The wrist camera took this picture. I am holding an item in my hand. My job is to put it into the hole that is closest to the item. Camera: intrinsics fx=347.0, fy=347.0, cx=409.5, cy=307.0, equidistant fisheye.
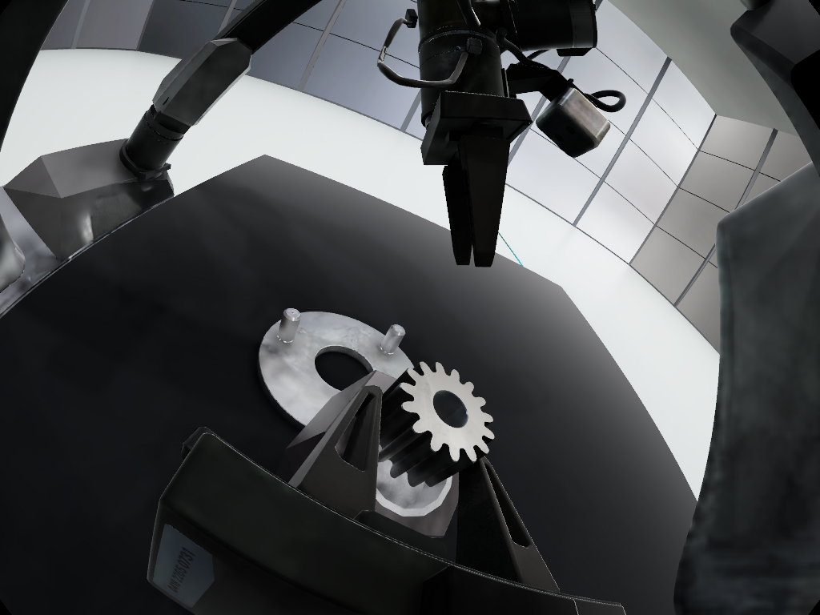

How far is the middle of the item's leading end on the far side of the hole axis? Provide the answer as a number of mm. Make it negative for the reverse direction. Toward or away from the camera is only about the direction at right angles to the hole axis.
-2.3
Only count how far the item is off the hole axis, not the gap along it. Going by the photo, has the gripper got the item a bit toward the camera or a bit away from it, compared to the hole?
A bit toward the camera, 2.3 mm.
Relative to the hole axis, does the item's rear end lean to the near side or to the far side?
near side
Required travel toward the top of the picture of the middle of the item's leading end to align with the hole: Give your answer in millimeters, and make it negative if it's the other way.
-5.9
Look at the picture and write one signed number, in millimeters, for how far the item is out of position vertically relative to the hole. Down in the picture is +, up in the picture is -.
-5.9 mm
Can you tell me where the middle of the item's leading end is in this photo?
x=412, y=439
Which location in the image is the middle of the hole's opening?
x=409, y=455
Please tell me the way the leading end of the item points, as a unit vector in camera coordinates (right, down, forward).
[-0.53, 0.66, 0.53]
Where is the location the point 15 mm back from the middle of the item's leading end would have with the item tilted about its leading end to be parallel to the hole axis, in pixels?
x=438, y=429
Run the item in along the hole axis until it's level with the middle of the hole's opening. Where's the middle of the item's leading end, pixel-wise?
x=401, y=443
